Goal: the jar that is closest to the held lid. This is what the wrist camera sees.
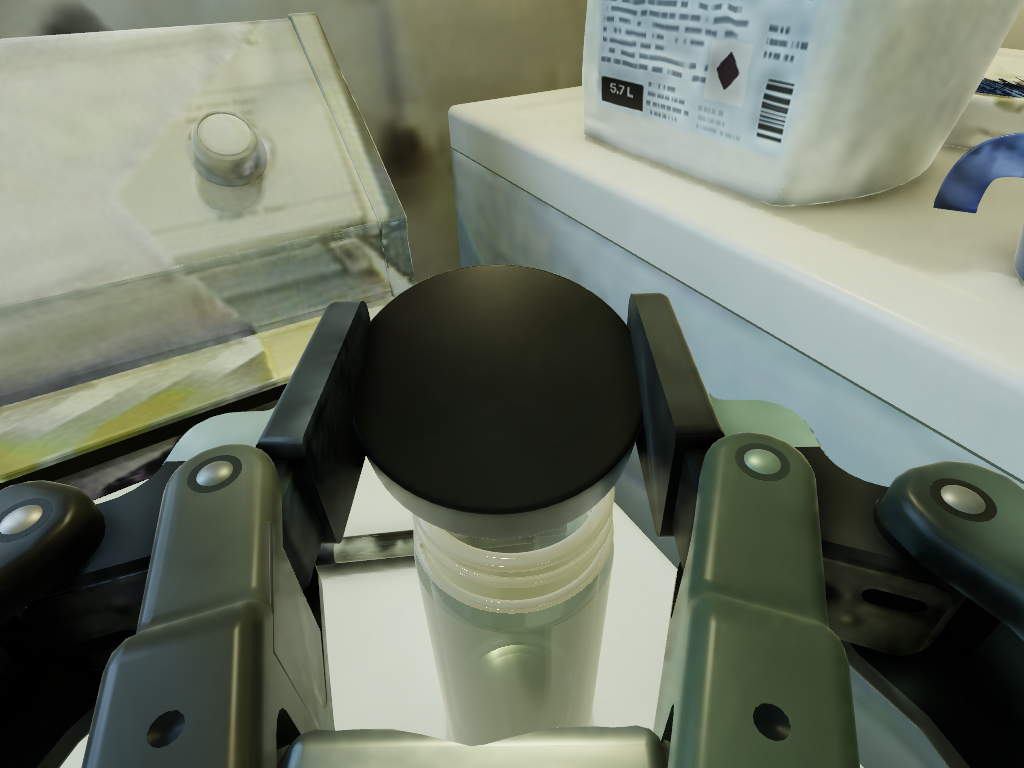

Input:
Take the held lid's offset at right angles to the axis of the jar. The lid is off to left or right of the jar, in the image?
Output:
Left
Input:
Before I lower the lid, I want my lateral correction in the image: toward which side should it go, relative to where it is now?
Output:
The right.
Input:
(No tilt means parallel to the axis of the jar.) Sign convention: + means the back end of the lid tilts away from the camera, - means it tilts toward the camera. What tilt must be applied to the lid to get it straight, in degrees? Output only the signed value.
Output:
+20
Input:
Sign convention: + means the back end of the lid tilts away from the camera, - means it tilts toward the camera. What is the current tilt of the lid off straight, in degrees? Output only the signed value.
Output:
-20
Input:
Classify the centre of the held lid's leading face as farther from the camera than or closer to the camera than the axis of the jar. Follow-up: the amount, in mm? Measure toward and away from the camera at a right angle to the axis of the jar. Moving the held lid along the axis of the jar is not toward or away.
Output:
Closer, 2.6 mm
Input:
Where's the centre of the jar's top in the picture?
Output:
(512, 479)
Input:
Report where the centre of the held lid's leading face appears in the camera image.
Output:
(498, 408)
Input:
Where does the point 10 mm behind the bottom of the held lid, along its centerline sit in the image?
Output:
(496, 380)
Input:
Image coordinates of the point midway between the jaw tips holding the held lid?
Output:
(498, 335)
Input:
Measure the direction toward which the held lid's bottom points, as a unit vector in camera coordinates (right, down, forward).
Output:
[0.01, 0.54, 0.84]
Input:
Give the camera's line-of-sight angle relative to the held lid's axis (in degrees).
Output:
30°
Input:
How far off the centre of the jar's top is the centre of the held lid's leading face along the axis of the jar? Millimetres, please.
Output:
22.1 mm
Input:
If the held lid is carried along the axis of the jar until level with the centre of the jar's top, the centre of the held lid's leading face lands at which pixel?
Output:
(503, 488)
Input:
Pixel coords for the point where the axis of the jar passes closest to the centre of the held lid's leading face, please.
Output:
(508, 399)
